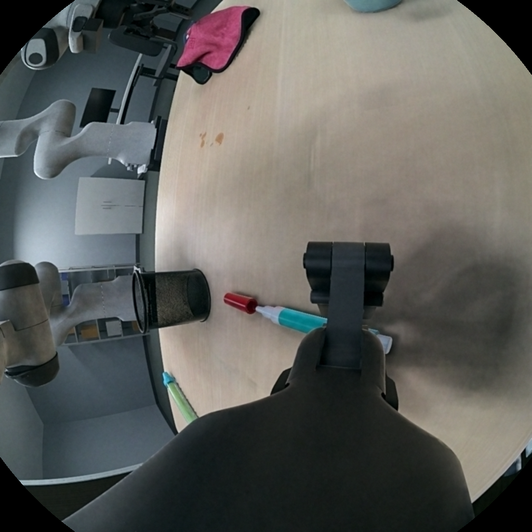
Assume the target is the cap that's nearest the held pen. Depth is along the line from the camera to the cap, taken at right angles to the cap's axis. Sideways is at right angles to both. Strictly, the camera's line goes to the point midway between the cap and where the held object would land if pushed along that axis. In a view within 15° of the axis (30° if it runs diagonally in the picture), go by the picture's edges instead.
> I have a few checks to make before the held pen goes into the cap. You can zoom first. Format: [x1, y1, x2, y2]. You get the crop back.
[200, 250, 300, 350]
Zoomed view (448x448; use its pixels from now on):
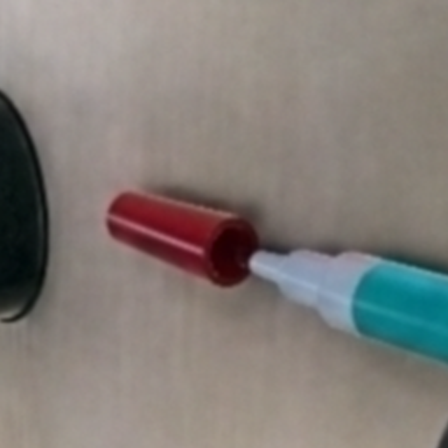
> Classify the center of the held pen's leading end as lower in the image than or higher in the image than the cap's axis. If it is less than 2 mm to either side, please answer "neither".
neither
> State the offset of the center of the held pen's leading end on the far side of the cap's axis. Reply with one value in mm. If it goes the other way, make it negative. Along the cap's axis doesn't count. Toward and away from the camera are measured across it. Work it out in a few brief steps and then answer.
Leading end at (238, 255), cap at (232, 252)
Gap along the axis ≈ 0.1 mm
Pushed straight in, it lands at (238, 255)
Its miss has a component of 6.4 px further from the camera
Scale that way ≈ 3.3 px/mm
Offset = 6.4 / 3.3 = 1.9 mm
Answer: 1.9
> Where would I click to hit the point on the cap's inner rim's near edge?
(212, 246)
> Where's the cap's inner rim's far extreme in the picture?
(251, 259)
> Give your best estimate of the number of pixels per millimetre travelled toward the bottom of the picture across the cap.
4.4
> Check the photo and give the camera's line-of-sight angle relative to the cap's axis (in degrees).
42
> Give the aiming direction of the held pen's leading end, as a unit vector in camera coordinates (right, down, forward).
[-0.67, -0.07, 0.74]
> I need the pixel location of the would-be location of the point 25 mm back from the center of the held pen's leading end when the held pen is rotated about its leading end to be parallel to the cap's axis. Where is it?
(314, 280)
